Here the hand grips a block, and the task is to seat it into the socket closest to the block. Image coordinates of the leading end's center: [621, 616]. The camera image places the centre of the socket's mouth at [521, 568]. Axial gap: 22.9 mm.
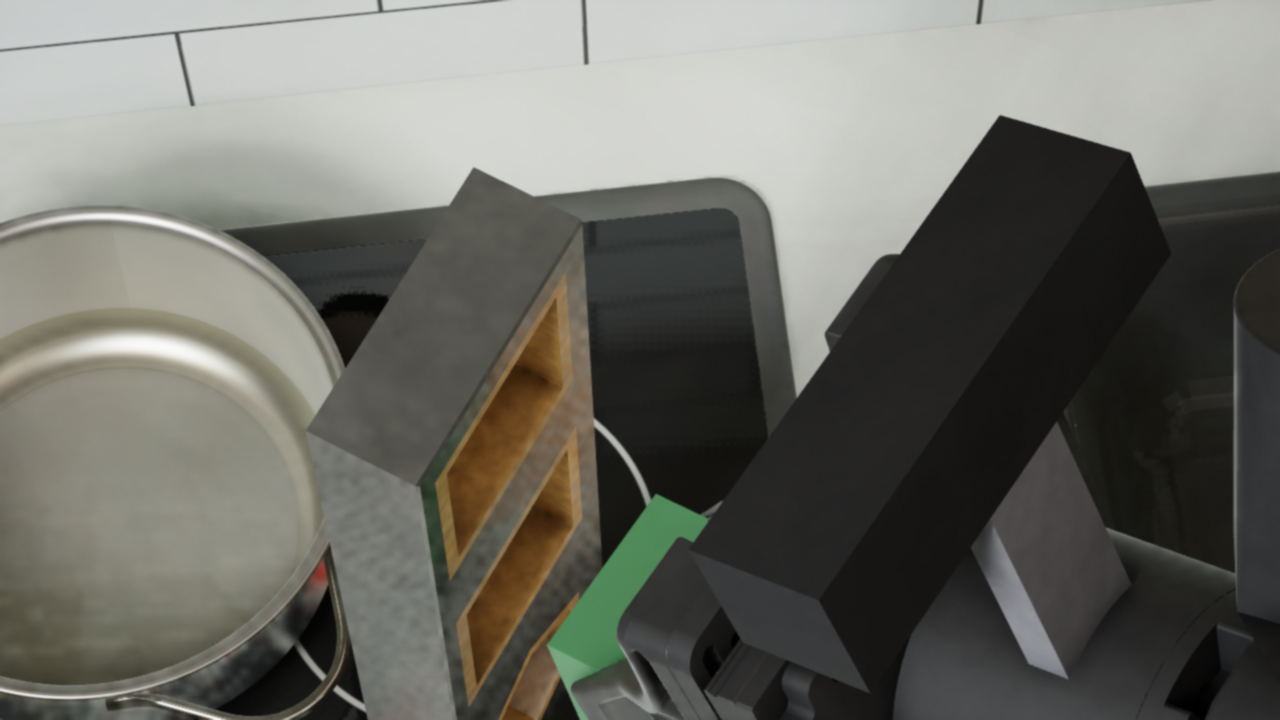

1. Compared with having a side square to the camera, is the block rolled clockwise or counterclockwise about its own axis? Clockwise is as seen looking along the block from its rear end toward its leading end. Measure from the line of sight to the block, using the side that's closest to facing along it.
Clockwise
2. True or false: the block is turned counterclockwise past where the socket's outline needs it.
False
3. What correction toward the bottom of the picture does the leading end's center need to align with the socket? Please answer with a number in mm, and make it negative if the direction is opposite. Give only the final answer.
+0.5
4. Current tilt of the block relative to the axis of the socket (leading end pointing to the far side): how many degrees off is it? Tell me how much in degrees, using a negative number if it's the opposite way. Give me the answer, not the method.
+14.4
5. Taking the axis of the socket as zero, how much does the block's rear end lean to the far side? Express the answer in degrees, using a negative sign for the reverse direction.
-14.4
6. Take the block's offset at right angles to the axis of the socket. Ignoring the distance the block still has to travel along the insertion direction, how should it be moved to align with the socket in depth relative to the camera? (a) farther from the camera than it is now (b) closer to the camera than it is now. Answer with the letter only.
a
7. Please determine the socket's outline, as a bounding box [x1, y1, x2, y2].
[466, 448, 573, 686]
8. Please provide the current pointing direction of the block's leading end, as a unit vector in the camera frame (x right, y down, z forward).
[-0.81, -0.37, 0.45]
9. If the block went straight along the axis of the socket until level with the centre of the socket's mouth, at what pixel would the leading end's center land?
[519, 564]
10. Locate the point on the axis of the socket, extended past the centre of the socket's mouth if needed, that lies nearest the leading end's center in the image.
[623, 620]
